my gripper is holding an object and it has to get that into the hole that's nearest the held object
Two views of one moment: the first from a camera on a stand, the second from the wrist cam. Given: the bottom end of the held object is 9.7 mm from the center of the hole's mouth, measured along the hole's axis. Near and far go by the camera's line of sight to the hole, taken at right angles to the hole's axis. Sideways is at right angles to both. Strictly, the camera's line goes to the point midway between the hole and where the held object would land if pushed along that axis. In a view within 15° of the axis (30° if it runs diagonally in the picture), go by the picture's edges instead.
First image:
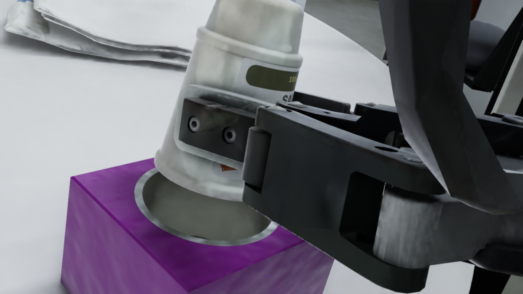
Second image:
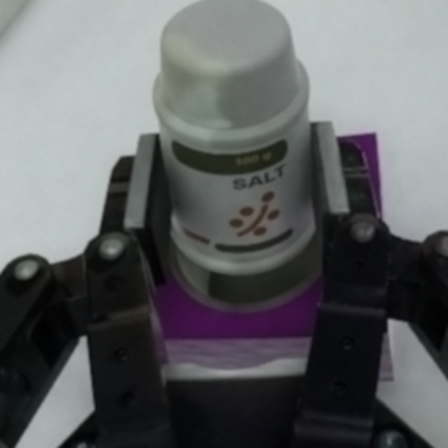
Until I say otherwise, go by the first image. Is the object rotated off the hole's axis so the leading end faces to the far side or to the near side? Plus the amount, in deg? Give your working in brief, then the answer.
If it were straight, the object would be seen about 60° from end-on
It's seen about 72° from end-on
Its upper end leans 72 - 60 = 12° to the far side, so its leading end points to the near side
Answer: Near side, 12°
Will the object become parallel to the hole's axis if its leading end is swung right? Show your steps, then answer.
Leading end at (213, 177)
50 mm back along its center line: (248, 45)
If it were straight, that would be at (241, 50)
The difference has a component of 5.7 px right
At about 2.95 px/mm, that's 5.7 / 2.95 = 1.9 mm
Its upper end leans asin(1.9 / 50) = 2° that way, so its leading end points left
Answer: Yes
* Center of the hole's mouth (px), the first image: (209, 199)
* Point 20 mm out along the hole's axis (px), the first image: (219, 153)
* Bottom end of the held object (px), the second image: (243, 213)
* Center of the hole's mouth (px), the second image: (250, 230)
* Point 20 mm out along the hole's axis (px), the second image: (234, 196)
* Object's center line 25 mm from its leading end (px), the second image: (237, 156)
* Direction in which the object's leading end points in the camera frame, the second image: [0.08, 0.73, 0.68]
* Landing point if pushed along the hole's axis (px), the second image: (251, 229)
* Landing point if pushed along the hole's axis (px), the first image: (208, 199)
